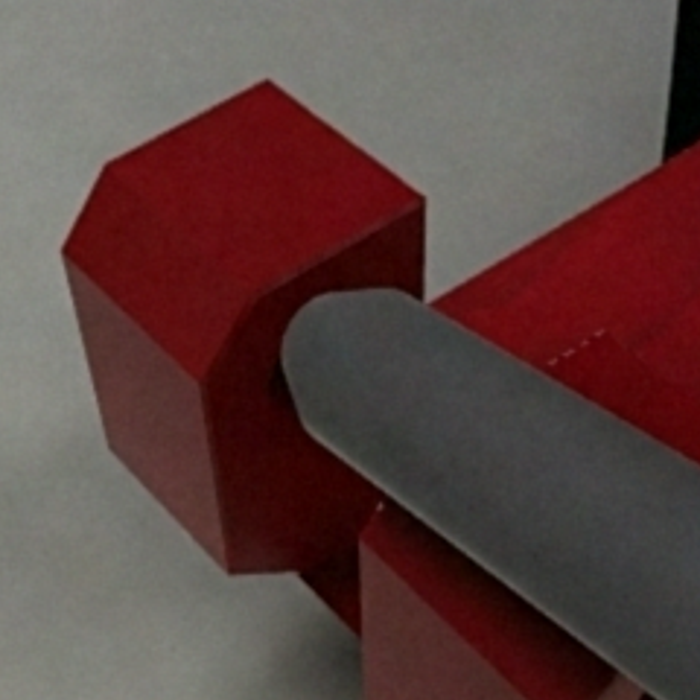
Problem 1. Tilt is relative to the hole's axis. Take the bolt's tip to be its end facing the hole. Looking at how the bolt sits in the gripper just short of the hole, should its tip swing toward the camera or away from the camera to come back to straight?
Its tip should swing 14.4° toward the camera.

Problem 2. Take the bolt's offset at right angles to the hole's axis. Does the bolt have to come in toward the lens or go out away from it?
out

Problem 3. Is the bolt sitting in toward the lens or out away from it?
in

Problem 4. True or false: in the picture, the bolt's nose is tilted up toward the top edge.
False

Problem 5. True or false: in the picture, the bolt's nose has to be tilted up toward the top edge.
True

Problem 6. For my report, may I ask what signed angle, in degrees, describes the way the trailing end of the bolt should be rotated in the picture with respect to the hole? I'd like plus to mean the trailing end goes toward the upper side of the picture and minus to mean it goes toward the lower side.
-4.6°

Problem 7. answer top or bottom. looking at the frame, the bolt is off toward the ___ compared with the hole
top
